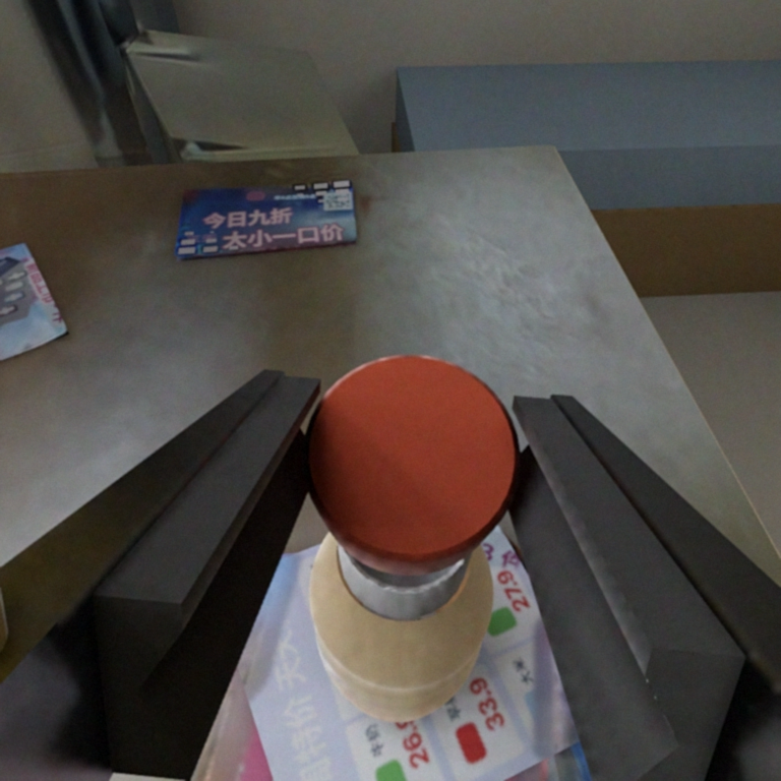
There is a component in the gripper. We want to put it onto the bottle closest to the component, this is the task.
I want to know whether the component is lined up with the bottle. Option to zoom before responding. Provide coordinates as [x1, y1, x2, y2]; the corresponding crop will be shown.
[220, 310, 590, 680]
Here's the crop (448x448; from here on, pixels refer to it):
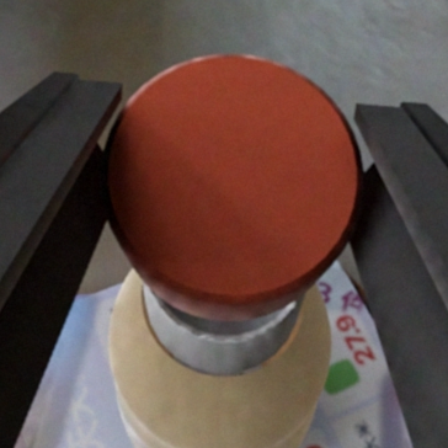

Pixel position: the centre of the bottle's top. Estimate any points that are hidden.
[225, 259]

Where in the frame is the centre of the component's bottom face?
[228, 202]

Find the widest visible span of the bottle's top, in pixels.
169 px

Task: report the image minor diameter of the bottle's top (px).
157 px

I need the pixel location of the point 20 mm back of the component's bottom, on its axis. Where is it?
[232, 166]

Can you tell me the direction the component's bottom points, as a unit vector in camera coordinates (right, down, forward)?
[0.00, 0.42, 0.91]

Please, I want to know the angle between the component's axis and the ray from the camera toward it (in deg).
15 deg

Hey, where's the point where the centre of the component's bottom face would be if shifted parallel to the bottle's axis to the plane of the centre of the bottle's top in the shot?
[223, 269]

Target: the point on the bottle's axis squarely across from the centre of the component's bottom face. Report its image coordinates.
[230, 192]

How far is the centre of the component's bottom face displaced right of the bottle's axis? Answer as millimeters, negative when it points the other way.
-0.2

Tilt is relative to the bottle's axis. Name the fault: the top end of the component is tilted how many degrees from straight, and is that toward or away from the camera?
14 degrees toward the camera

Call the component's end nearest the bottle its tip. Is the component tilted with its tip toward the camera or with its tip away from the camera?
It's tilted 14° with its tip away from the camera.

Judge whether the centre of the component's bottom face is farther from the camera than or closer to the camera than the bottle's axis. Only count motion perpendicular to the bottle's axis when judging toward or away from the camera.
closer
